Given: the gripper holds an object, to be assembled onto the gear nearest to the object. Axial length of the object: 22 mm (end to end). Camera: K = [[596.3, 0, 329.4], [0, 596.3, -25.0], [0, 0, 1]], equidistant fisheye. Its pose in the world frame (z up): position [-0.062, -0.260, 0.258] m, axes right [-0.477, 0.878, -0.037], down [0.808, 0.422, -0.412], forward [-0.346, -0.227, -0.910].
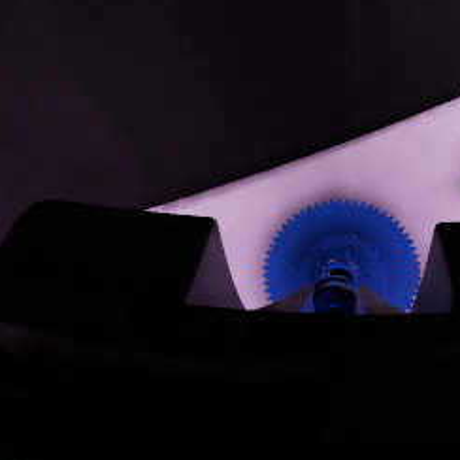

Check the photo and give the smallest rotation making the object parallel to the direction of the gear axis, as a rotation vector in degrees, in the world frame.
[3, -3, 0]

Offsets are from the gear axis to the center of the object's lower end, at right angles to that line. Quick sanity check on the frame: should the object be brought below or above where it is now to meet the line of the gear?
Above

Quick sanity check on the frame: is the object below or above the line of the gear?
Below

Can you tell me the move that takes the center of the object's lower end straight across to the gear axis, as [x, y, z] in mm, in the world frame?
[-1.9, -0.8, 0.0]

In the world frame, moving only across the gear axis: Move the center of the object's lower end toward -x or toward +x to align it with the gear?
-x

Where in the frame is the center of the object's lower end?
(335, 298)

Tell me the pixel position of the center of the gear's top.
(338, 282)

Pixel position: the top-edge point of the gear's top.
(338, 260)

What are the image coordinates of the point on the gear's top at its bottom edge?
(338, 303)

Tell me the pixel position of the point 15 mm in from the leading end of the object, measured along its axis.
(334, 308)

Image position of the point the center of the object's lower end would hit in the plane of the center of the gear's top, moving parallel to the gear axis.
(337, 288)

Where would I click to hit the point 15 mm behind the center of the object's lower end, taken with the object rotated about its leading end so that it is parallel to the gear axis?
(333, 305)

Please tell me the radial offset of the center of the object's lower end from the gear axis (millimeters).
2.1

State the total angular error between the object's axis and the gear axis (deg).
4
